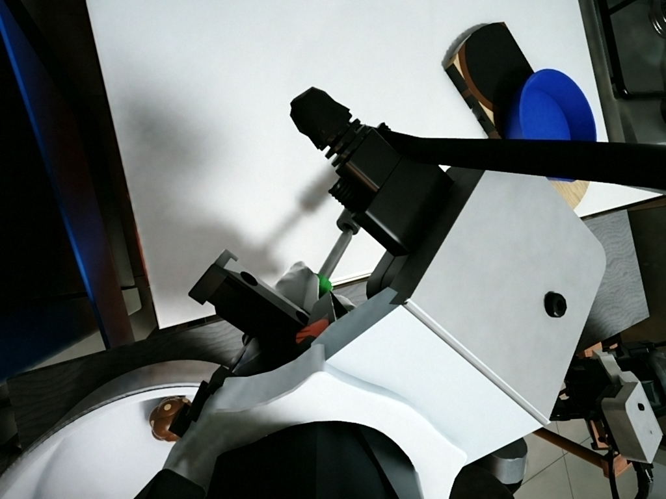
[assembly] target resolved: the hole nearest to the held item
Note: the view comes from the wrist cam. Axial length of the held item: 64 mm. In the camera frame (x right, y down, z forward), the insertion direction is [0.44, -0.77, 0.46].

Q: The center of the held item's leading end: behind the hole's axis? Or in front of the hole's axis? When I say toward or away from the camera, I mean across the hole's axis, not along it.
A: in front
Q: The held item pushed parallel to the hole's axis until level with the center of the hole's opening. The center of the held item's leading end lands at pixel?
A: (351, 228)
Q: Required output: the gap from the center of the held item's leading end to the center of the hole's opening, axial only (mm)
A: 1.8 mm
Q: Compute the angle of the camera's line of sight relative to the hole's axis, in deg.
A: 58°
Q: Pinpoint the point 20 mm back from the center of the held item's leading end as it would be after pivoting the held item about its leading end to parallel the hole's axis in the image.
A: (335, 255)
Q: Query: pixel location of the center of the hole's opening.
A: (347, 227)
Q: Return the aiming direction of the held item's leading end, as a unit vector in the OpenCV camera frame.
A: [0.45, -0.77, 0.45]
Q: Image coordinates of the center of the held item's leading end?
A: (349, 230)
